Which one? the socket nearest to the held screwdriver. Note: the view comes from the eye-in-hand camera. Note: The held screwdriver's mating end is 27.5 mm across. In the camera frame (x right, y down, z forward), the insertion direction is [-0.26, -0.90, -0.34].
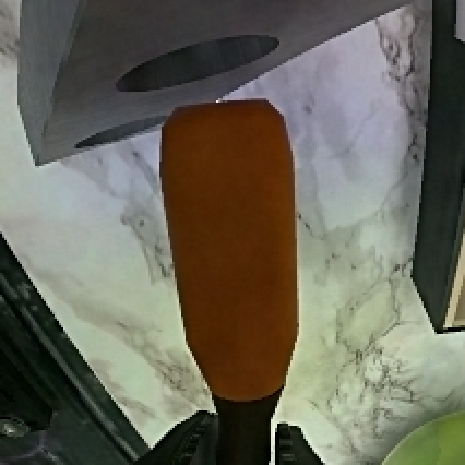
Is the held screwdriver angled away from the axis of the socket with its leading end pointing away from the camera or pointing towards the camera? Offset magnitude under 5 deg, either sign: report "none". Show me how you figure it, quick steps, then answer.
If it were straight, the held screwdriver would be seen about 82° from end-on
It's seen about 90° from end-on
Its rear end leans 90 - 82 = 8° away from the camera, so its leading end points towards the camera
Answer: Towards
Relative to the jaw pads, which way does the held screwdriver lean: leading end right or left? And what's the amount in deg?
Left, 1 deg
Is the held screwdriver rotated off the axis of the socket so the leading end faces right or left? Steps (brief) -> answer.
Leading end at [222, 100]
50 mm back along its center line: [234, 323]
If it were straight, that would be at [284, 326]
The difference has a component of 47.6 px left
At about 4.43 px/mm, that's 47.6 / 4.43 = 10.7 mm
Its rear end leans asin(10.7 / 50) = 12° that way, so its leading end points right
Answer: Right
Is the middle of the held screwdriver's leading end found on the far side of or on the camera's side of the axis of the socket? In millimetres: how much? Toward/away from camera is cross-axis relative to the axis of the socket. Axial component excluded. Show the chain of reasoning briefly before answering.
Leading end at [222, 100], socket at [197, 64]
Gap along the axis ≈ 6.8 mm
Pushed straight in, it lands at [213, 69]
Its miss has a component of 8.5 px away from the camera
Scale that way ≈ 1.02 px/mm
Offset = 8.5 / 1.02 = 8.3 mm
Answer: Far side, 8.3 mm
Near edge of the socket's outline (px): [190, 45]
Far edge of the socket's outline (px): [202, 79]
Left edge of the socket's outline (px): [116, 90]
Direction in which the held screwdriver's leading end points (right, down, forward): [-0.04, -0.89, -0.46]
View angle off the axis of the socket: 78 deg
